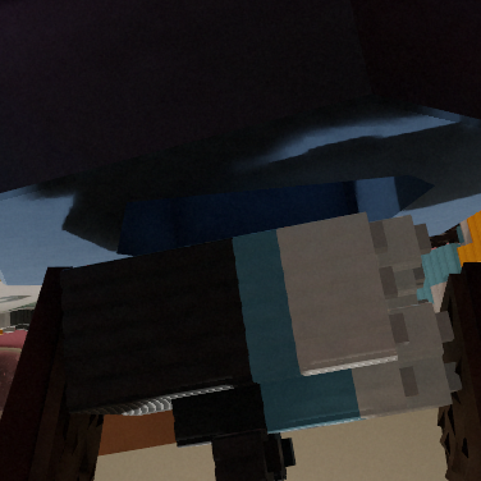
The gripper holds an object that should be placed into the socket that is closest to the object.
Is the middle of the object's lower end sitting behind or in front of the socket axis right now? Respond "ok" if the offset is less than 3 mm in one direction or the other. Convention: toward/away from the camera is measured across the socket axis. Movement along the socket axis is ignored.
In front
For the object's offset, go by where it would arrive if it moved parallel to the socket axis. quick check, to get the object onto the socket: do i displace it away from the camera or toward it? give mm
away from the camera, 9.0 mm
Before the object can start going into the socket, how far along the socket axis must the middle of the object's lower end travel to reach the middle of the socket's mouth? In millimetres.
7.8 mm
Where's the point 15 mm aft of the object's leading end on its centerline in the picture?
[279, 368]
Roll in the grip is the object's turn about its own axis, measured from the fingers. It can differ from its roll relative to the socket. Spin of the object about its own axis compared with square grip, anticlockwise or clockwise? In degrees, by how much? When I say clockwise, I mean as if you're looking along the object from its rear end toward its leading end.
Anticlockwise, 7 degrees
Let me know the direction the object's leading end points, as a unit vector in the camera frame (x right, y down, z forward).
[-0.15, -0.91, 0.39]
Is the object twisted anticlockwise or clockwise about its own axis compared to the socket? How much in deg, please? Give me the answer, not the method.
Anticlockwise, 21 degrees
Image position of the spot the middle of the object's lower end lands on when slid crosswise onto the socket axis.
[275, 272]
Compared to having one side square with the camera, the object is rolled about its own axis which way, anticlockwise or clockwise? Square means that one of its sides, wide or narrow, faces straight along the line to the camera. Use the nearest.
Anticlockwise
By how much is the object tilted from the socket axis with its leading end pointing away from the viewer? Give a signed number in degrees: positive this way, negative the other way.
2
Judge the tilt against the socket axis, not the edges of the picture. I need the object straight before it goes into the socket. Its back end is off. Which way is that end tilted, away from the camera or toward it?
Toward the camera.
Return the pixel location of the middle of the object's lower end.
[262, 264]
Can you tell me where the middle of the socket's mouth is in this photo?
[267, 224]
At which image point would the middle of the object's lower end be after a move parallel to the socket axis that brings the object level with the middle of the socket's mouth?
[254, 213]
